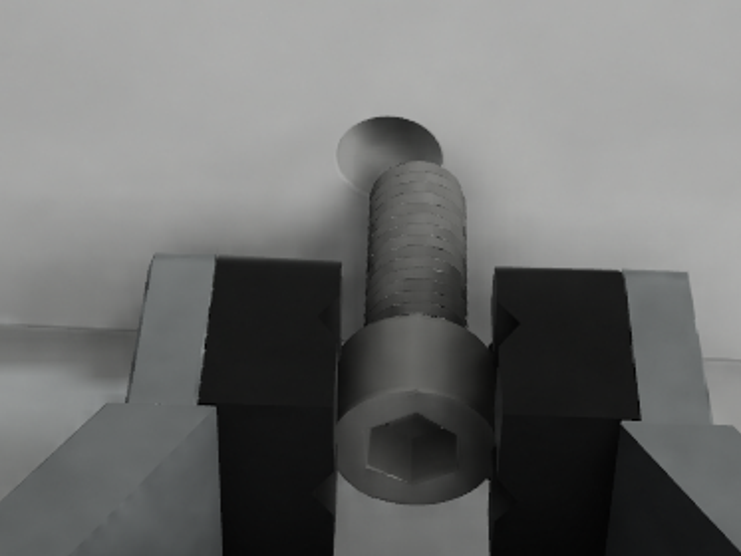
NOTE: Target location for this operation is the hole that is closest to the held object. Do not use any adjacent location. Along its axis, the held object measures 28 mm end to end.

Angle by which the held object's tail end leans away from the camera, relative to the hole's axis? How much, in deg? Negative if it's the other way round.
+1.2

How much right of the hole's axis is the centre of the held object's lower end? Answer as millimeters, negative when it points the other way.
+2.7

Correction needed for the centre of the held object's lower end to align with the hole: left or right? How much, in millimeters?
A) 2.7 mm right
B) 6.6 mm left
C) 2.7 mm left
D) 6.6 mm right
C

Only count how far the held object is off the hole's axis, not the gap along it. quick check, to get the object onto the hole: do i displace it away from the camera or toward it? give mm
toward the camera, 3.0 mm

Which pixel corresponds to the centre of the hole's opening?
(389, 159)

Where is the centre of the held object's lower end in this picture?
(417, 197)

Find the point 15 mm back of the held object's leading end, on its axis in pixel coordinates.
(415, 323)

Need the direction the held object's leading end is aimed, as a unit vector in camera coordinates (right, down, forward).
[0.05, -0.57, 0.82]

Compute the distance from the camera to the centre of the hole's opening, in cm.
17.3 cm

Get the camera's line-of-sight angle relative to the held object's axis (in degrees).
42.0

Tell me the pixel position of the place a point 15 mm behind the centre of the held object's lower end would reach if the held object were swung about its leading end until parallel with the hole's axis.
(412, 320)
